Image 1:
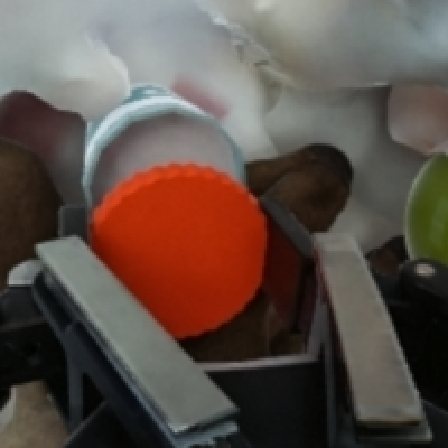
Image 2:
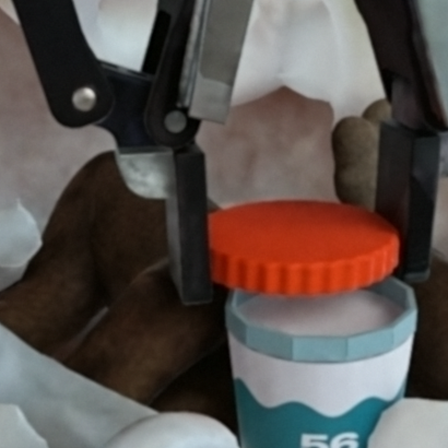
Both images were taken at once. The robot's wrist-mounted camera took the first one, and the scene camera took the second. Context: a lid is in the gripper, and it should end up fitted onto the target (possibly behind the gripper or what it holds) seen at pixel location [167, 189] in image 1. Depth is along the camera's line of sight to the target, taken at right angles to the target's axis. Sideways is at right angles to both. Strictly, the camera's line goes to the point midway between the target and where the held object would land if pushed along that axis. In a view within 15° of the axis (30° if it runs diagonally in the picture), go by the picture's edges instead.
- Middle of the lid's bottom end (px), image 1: (175, 249)
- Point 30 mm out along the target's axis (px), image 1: (191, 237)
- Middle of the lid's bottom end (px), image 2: (293, 257)
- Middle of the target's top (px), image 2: (320, 296)
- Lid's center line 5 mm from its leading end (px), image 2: (294, 239)
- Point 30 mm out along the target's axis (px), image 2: (322, 174)
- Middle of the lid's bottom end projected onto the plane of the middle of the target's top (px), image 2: (293, 273)
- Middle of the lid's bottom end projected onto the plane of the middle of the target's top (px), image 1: (172, 242)
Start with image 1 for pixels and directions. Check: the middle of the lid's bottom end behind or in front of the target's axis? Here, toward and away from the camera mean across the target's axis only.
Behind
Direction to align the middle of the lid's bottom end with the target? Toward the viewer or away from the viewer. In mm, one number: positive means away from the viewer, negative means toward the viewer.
-15.7
